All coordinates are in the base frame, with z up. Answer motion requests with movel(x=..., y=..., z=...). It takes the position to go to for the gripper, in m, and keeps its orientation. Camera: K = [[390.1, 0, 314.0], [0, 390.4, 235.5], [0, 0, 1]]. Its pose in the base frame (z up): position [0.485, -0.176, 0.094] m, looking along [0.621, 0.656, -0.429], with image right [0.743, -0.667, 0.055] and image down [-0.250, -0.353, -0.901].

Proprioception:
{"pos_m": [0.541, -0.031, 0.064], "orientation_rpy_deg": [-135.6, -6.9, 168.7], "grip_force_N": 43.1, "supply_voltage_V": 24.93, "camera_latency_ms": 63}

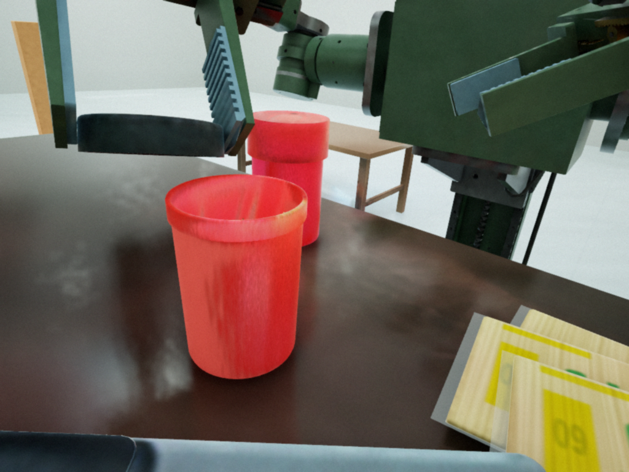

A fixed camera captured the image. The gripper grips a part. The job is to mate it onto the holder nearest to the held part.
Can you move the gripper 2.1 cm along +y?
movel(x=0.541, y=-0.010, z=0.064)
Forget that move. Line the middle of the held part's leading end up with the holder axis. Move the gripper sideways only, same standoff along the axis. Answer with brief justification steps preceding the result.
Now at [0.541, -0.031, 0.064]
Move by [0.015, -0.036, 0.000]
x: 0.541 + 0.015 = 0.556
y: -0.031 - 0.036 = -0.067
z: 0.064 + 0.000 = 0.064
Answer: movel(x=0.556, y=-0.067, z=0.064)
